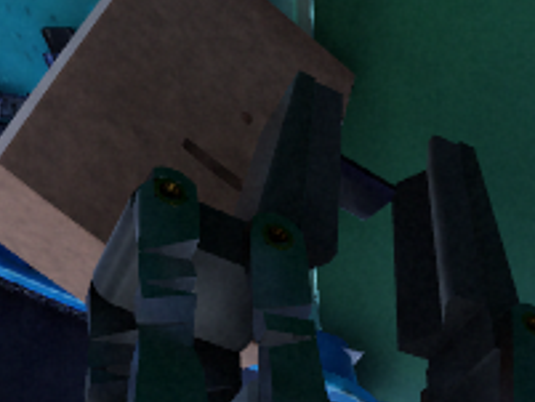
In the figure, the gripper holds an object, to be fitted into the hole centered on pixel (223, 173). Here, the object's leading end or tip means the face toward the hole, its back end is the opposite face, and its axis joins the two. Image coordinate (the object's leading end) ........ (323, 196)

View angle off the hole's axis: 44°
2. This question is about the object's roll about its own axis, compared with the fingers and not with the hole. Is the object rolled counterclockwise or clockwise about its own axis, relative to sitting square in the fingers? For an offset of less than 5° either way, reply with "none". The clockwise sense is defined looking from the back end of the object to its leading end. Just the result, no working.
none
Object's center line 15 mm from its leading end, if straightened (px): (362, 175)
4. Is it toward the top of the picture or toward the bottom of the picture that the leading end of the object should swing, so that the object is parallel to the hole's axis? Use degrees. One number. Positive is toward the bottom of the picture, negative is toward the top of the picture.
-9
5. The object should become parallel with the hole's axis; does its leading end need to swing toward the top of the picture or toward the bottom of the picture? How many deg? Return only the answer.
Up, 9°
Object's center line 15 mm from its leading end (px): (357, 168)
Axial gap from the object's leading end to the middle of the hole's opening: 19.7 mm
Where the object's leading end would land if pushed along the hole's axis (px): (277, 220)
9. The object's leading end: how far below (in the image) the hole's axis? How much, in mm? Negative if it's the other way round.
18.9
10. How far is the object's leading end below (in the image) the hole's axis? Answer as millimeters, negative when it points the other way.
18.9
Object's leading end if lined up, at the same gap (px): (267, 146)
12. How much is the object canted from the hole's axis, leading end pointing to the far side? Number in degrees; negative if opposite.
0
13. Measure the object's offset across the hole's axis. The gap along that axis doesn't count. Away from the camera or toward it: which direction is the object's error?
Away from the camera.
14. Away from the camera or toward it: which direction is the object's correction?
Toward the camera.
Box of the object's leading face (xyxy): [281, 167, 364, 221]
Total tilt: 9°
